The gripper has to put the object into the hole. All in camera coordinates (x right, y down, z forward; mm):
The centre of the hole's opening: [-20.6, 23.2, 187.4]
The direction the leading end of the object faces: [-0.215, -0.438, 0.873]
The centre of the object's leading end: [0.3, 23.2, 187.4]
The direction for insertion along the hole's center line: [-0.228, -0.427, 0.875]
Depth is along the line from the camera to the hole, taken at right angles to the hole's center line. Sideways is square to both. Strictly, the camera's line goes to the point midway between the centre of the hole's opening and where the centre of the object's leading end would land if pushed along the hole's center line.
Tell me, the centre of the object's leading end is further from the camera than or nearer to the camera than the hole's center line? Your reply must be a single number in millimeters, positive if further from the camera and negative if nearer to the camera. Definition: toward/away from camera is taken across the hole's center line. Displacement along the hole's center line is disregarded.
5.1
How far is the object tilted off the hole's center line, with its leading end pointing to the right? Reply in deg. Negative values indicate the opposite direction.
1
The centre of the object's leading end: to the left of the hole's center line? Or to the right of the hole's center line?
right
